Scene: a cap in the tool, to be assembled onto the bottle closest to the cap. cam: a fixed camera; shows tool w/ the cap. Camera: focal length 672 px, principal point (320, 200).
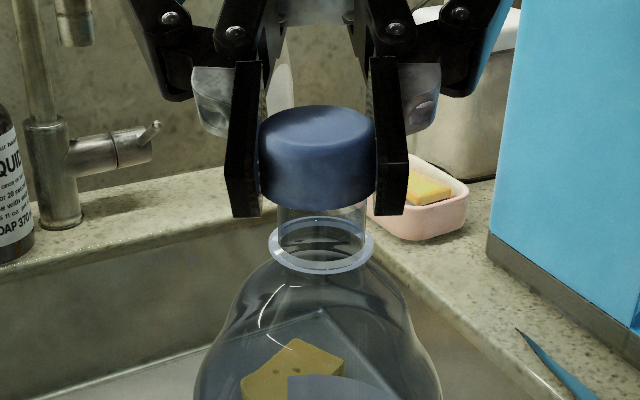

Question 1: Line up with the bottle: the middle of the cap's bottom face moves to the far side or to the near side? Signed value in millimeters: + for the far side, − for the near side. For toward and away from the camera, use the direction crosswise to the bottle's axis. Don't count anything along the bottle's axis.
3.1
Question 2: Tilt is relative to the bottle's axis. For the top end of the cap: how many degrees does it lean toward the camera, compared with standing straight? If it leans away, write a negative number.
+3°
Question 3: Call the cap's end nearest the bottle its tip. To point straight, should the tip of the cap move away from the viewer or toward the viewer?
toward
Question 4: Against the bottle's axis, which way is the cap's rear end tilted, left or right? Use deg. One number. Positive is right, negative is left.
-2
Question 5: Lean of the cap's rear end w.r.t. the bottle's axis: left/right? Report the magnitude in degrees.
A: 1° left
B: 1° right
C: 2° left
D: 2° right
C
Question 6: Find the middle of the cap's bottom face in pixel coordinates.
(318, 180)
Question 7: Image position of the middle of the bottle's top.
(321, 238)
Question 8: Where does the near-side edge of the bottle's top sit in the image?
(320, 267)
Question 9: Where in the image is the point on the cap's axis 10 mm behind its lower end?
(317, 146)
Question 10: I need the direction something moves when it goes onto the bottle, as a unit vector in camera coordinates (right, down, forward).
[-0.02, 0.89, 0.45]
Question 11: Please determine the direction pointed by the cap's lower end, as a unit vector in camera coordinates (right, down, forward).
[0.02, 0.87, 0.50]
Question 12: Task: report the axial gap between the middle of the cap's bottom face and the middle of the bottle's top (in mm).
19.3 mm
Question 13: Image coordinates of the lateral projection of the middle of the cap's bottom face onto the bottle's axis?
(322, 175)
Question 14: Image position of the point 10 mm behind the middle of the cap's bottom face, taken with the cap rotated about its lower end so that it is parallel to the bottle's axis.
(318, 145)
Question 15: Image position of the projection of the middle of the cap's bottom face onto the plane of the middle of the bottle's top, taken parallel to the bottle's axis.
(316, 244)
